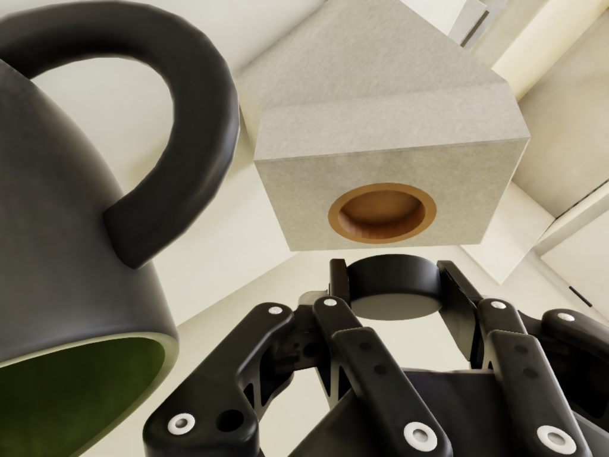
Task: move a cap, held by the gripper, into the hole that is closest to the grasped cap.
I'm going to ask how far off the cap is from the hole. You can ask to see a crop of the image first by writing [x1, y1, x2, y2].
[280, 180, 470, 370]
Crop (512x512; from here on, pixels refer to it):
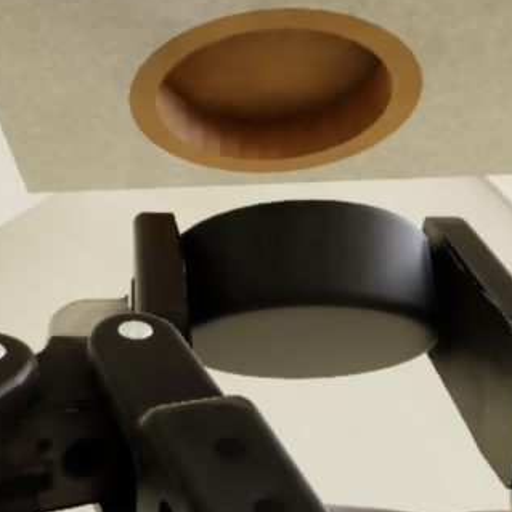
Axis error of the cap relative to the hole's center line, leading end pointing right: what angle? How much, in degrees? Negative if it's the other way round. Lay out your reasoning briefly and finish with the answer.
Leading end at (294, 248)
10 mm back along its center line: (299, 304)
If it were straight, that would be at (299, 303)
The difference has a component of 0.0 px left
At about 6.19 px/mm, that's 0.0 / 6.19 = 0.0 mm
Its back end leans asin(0.0 / 10) = 0° that way
Final answer: 0
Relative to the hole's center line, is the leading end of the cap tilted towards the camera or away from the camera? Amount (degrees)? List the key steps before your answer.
Leading end at (294, 248)
10 mm back along its center line: (299, 304)
If it were straight, that would be at (299, 303)
The difference has a component of 1.5 px away from the camera
At about 2.37 px/mm, that's 1.5 / 2.37 = 0.6 mm
Its back end leans asin(0.6 / 10) = 3° that way, so its leading end points towards the camera
Final answer: towards, 3 degrees
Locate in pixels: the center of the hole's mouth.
(272, 100)
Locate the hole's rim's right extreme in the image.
(392, 90)
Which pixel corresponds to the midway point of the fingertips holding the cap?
(290, 273)
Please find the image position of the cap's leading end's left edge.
(169, 255)
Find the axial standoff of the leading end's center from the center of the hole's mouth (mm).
31.4 mm
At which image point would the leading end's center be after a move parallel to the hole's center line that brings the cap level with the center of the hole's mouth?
(281, 98)
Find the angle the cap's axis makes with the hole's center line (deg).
4 degrees
